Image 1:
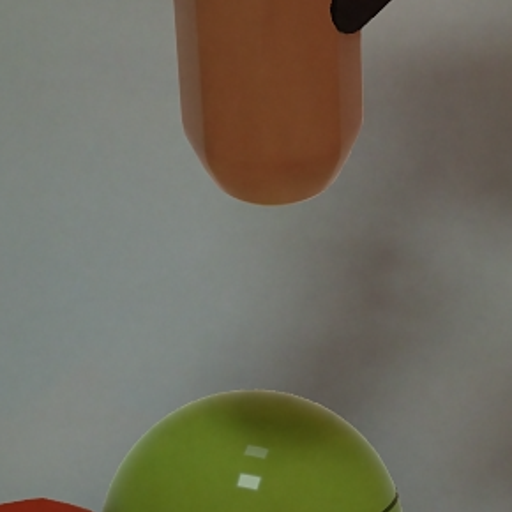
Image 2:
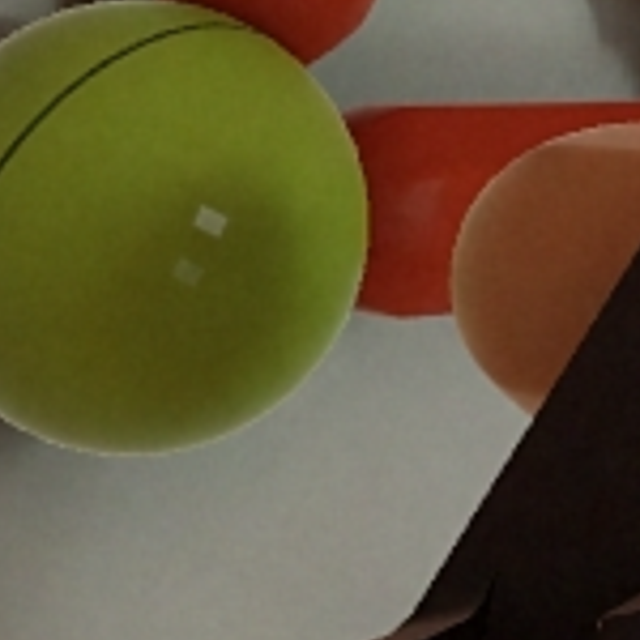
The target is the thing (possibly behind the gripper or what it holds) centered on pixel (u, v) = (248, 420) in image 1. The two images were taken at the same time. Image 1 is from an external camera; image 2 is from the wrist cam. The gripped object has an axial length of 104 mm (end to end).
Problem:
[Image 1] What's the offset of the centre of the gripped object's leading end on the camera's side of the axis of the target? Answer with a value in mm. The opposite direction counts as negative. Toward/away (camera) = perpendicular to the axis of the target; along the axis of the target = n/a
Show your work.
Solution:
Image 1: leading end at [285, 381], target at [248, 420]
Image 2: leading end at [264, 237], target at [271, 239]
Let g be the gap along the axis, d the offset away from image 1's camera, and s the offset to the right in image 1
s ≈ 4.1 mm
In image 1 it looks 4.2 mm out along the axis: 0.8 g + 0.6 d = 4.2
In image 2 it looks -0.1 mm across the axis (down is positive): 1.0 d - 0.07 s = -0.1
Solving: g = 5.1 mm, d = 0.2 mm
Final answer: -0.2

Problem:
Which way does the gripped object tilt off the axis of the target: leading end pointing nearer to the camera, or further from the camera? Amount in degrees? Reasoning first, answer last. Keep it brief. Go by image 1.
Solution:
Leading end at [285, 381]
30 mm back along its center line: [274, 147]
If it were straight, that would be at [280, 150]
The difference has a component of 2.8 px further from the camera
At about 5.12 px/mm, that's 2.8 / 5.12 = 0.5 mm
Its back end leans asin(0.5 / 30) = 1° that way, so its leading end points nearer to the camera
Final answer: 1° nearer

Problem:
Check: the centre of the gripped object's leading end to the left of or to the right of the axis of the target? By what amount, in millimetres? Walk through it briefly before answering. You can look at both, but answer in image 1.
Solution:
Leading end at [285, 381], target at [248, 420]
Gap along the axis ≈ 5.1 mm
Pushed straight on, it lands at [286, 418]
Its miss has a component of 37.6 px to the right
Scale that way ≈ 9.1 px/mm
Offset = 37.6 / 9.1 = 4.1 mm
Final answer: 4.1 mm right

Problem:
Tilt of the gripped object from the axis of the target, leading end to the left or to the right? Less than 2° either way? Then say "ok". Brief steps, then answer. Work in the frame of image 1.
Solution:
Leading end at [285, 381]
30 mm back along its center line: [274, 147]
If it were straight, that would be at [280, 150]
The difference has a component of 5.4 px to the left
At about 9.64 px/mm, that's 5.4 / 9.64 = 0.6 mm
Its back end leans asin(0.6 / 30) = 1° that way, so its leading end points to the right
Final answer: ok
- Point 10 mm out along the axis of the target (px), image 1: [246, 347]
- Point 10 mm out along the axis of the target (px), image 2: [357, 247]
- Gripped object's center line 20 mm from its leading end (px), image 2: [455, 262]
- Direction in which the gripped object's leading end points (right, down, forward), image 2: [-0.71, -0.02, 0.71]
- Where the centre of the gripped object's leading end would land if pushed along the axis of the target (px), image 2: [222, 232]

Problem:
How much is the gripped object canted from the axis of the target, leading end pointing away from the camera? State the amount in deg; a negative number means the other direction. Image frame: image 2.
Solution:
-1

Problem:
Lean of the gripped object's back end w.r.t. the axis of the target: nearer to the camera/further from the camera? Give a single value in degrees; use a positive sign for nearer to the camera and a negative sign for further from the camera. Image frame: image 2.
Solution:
-1
